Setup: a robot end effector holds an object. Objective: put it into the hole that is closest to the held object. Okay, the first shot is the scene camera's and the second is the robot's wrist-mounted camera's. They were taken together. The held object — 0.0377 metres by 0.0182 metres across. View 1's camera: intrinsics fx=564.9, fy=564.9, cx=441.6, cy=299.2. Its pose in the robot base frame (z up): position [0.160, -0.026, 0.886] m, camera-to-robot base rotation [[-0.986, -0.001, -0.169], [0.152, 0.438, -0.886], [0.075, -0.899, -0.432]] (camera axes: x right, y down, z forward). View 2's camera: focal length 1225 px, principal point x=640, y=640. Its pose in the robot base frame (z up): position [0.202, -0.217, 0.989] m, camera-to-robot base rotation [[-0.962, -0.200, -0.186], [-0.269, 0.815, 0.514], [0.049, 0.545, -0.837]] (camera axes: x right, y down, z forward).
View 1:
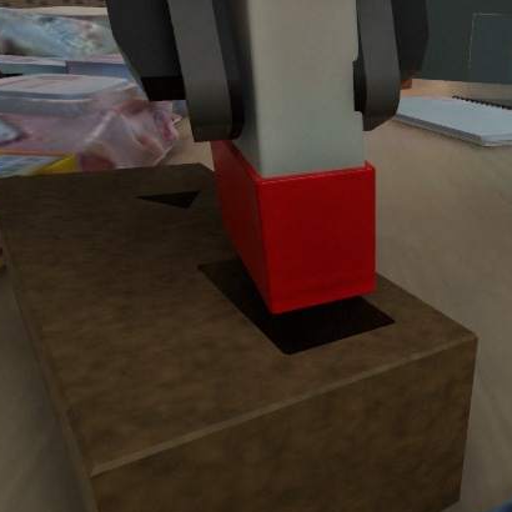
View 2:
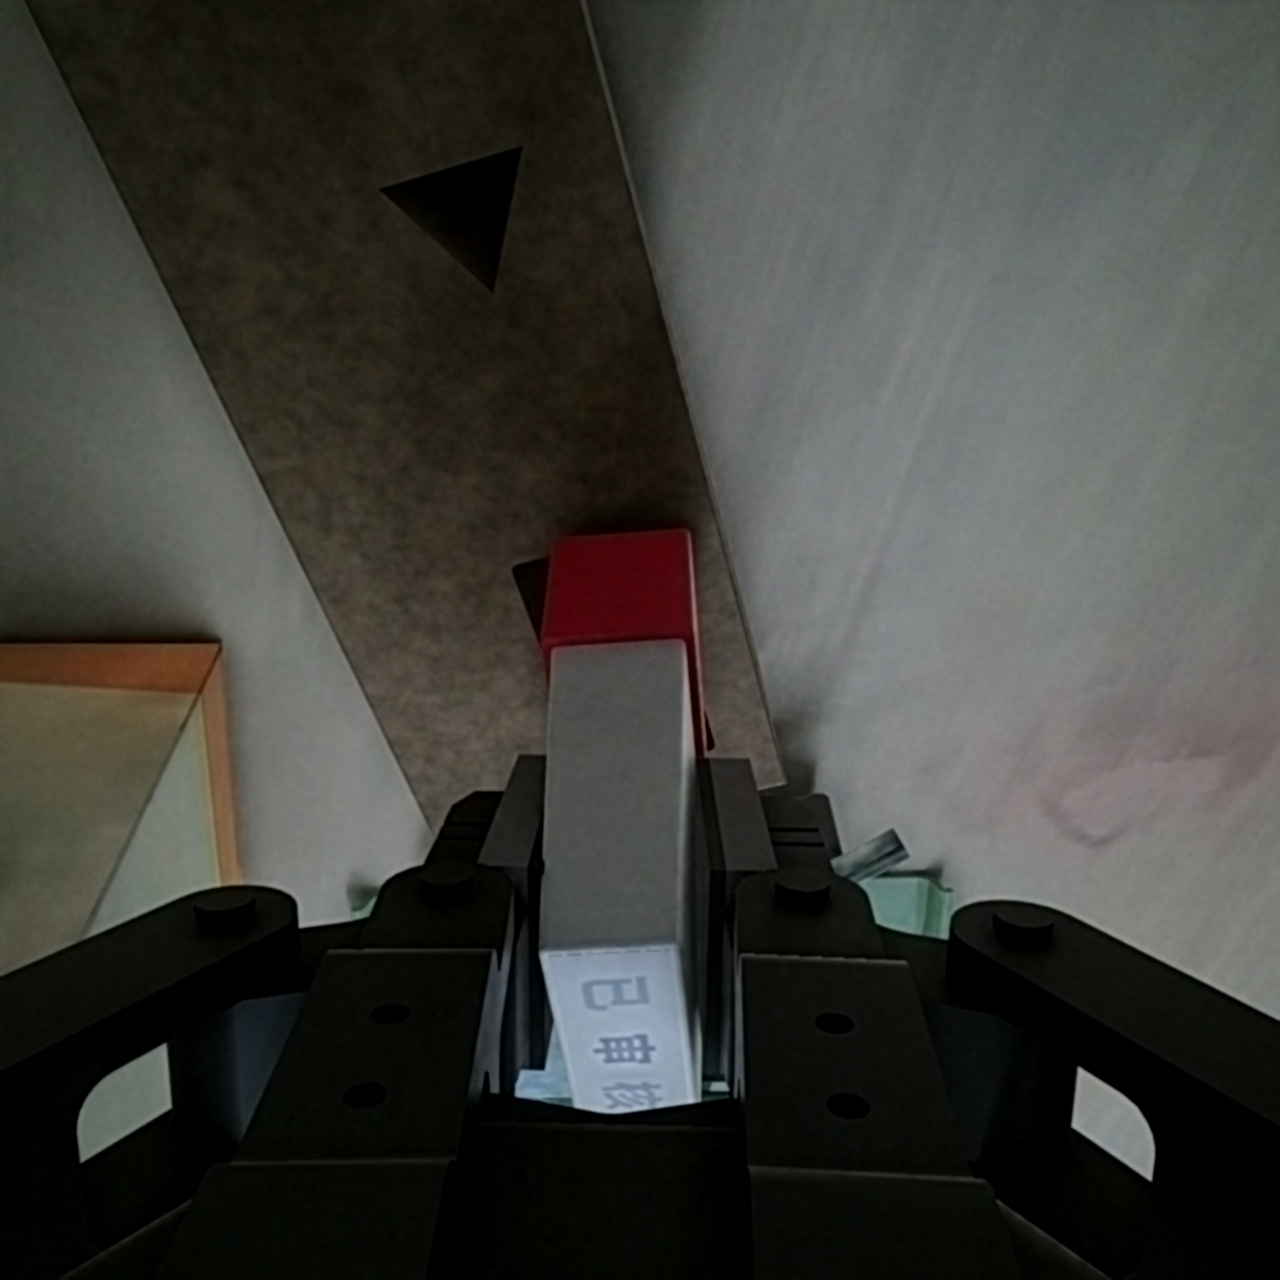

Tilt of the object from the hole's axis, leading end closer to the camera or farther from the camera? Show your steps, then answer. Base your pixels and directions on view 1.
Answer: Leading end at x=292, y=255
30 mm back along its center line: x=277, y=88
If it were straight, that would be at x=285, y=86
The difference has a component of 2.0 px closer to the camera
At about 0.68 px/mm, that's 2.0 / 0.68 = 2.9 mm
Its tail end leans asin(2.9 / 30) = 6° that way, so its leading end points farther from the camera
Answer: Farther
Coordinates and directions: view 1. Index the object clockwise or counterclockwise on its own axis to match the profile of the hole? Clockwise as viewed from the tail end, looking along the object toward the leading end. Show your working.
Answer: Across its leading end, its midline runs from x=243, y=264 to x=338, y=247
Matched to the hole, that would run from x=246, y=267 to x=335, y=243
So it's rolled about 10° clockwise
Answer: Counterclockwise
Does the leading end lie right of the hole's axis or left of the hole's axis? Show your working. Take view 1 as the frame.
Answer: Leading end at x=292, y=255, hole at x=289, y=292
Gap along the axis ≈ 4.6 mm
Pushed straight in, it lands at x=293, y=277
Its miss has a component of 5.3 px right
Scale that way ≈ 5.53 px/mm
Offset = 5.3 / 5.53 = 1.0 mm
Answer: Right
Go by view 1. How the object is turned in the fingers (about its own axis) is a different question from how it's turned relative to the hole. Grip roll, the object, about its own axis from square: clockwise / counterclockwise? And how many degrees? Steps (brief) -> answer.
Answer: Across its leading end, its midline runs from x=243, y=264 to x=338, y=247
Square in the fingers, that would run from x=242, y=262 to x=339, y=248
So it's rolled about 6° counterclockwise
Answer: Counterclockwise, 6°
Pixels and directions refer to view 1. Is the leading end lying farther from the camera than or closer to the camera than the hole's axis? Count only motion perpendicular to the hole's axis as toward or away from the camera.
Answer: Farther
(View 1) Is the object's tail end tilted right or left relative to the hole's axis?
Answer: Left
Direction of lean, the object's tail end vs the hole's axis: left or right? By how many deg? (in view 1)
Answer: Left, 2°
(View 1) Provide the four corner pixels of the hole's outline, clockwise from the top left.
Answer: x=195, y=265, x=291, y=248, x=397, y=322, x=286, y=356
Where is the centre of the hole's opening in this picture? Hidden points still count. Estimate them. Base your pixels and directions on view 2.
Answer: x=618, y=662
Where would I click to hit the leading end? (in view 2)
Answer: x=633, y=644
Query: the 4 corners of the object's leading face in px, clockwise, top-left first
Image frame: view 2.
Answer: x=551, y=536, x=689, y=526, x=706, y=739, x=585, y=746
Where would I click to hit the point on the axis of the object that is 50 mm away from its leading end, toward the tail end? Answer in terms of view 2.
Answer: x=628, y=931
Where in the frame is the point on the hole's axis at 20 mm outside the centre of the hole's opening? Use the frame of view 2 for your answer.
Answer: x=623, y=747
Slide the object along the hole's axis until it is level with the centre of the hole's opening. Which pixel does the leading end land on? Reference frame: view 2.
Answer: x=632, y=626
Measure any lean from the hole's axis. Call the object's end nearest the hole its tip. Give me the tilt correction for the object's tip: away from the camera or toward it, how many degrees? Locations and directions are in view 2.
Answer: Away from the camera, 5°
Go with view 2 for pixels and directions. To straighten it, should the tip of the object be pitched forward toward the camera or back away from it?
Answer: The tip should be pitched back away from the camera.
